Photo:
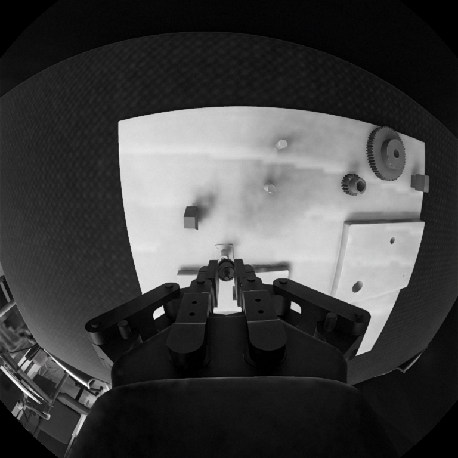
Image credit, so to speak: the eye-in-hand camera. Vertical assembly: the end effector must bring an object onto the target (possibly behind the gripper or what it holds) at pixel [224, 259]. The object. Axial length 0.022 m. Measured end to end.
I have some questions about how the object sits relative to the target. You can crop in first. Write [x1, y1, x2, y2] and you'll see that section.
[190, 220, 290, 320]
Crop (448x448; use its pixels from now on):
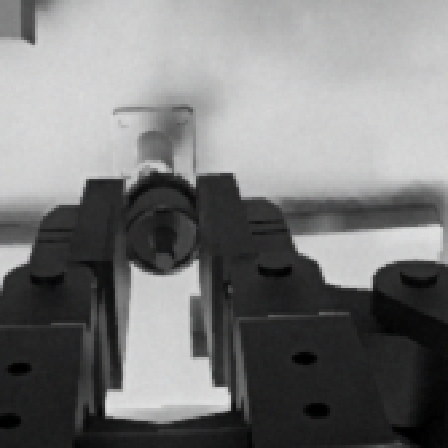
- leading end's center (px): (162, 207)
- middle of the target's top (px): (153, 177)
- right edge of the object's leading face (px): (201, 207)
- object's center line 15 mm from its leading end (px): (162, 242)
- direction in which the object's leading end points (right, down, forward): [-0.02, -0.22, 0.97]
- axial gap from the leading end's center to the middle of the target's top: 17.0 mm
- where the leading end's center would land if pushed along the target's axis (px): (161, 168)
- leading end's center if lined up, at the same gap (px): (153, 216)
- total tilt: 4°
